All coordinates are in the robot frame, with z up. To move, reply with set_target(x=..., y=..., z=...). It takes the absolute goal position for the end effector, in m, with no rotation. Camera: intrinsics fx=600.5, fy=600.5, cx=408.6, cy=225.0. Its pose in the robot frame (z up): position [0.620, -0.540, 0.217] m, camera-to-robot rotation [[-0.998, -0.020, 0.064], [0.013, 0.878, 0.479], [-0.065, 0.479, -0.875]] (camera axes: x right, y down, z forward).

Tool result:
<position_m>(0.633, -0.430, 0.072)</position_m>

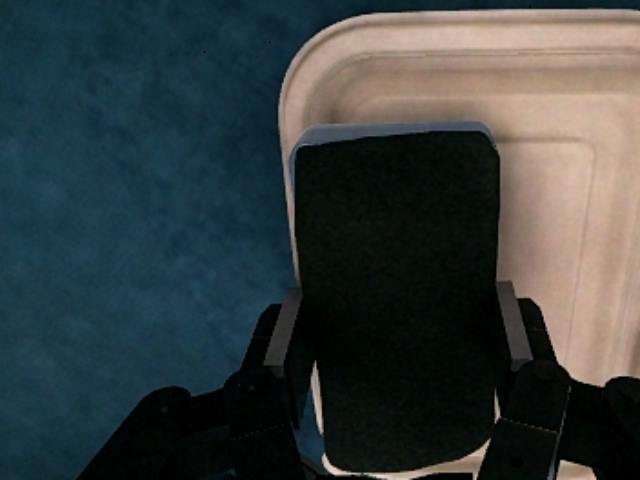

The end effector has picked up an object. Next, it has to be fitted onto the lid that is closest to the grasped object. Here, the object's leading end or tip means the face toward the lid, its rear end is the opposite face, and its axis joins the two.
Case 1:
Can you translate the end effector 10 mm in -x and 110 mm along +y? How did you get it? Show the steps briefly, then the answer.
Now at (0.633, -0.430, 0.072)
Move by (-0.010, 0.110, 0.000)
x: 0.633 - 0.010 = 0.623
y: -0.430 + 0.110 = -0.320
z: 0.072 + 0.000 = 0.072
Answer: set_target(x=0.623, y=-0.320, z=0.072)
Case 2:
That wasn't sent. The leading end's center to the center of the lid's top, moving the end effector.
set_target(x=0.606, y=-0.420, z=0.070)
